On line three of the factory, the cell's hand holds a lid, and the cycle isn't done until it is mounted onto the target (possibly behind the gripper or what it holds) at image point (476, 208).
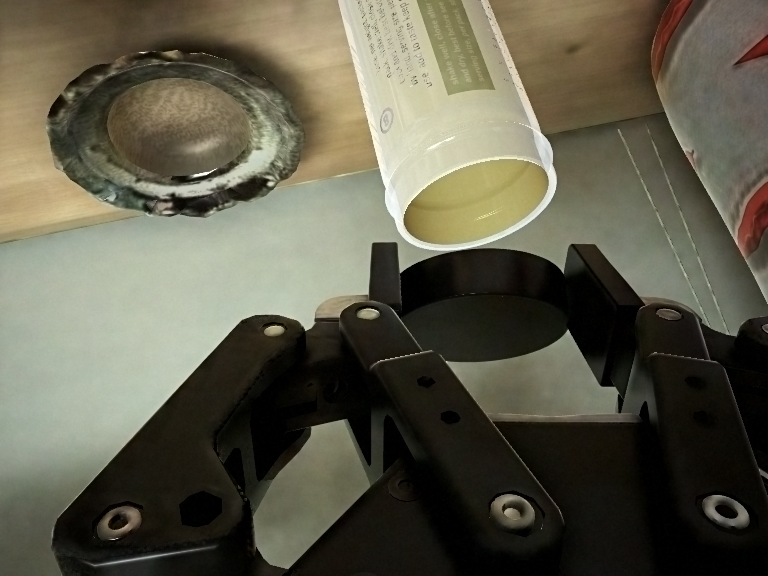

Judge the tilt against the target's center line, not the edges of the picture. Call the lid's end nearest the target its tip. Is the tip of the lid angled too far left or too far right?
Too far right
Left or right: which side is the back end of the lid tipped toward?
Left
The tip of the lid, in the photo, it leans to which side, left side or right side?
right
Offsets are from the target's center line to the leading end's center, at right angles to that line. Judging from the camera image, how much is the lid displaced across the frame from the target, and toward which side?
7 mm toward the left
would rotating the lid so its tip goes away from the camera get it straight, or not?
no
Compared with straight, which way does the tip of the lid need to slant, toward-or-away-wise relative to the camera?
Toward the camera
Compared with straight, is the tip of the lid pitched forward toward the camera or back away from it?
The tip is pitched back away from the camera.
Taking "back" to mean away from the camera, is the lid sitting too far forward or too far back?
too far back
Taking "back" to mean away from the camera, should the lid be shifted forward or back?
forward
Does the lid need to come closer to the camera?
Yes.
